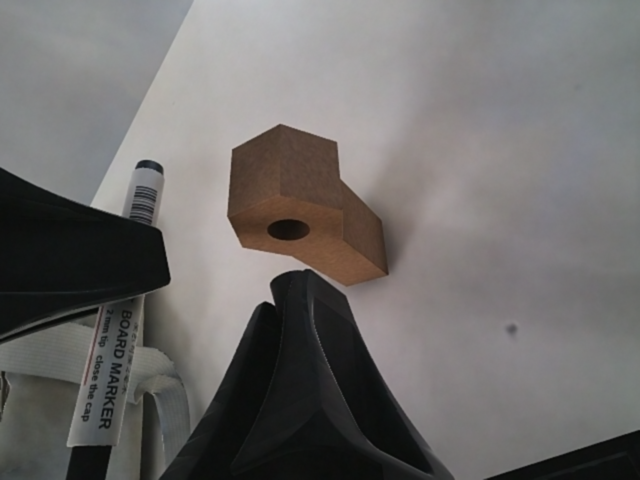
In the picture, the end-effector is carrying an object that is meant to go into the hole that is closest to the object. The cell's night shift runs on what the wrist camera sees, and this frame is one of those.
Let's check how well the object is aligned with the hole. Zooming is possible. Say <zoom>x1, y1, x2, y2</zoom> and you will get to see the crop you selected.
<zoom>220, 200, 340, 320</zoom>
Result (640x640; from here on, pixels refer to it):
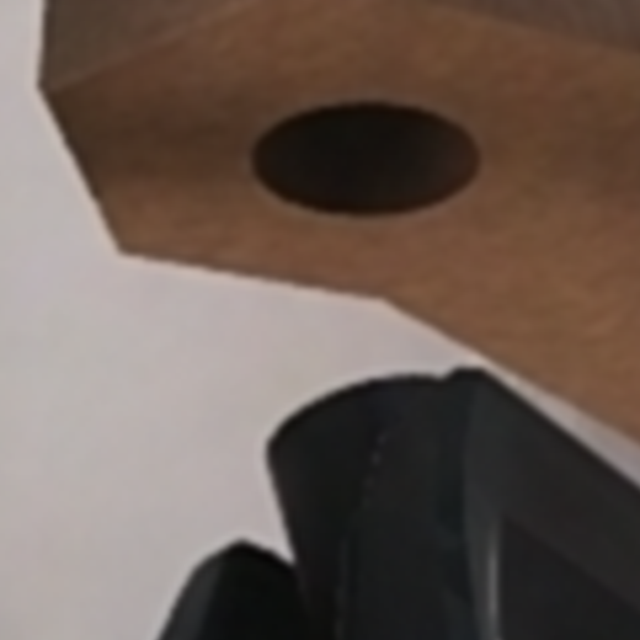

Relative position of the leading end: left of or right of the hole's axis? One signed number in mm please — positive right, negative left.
-0.1

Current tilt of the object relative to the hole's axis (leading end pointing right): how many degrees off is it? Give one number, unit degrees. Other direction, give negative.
-15

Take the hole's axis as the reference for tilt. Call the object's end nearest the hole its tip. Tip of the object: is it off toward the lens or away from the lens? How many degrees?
Away from the lens, 4°

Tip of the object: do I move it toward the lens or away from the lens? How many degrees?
Toward the lens, 4°

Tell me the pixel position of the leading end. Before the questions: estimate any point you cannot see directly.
(367, 427)

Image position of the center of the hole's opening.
(366, 162)

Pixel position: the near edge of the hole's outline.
(366, 102)

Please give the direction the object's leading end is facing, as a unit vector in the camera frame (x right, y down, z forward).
[-0.30, -0.82, 0.49]

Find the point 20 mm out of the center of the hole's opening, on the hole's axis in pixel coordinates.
(368, 416)

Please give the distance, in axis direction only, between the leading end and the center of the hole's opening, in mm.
20.9 mm

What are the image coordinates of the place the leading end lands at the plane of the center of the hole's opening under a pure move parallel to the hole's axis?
(365, 161)
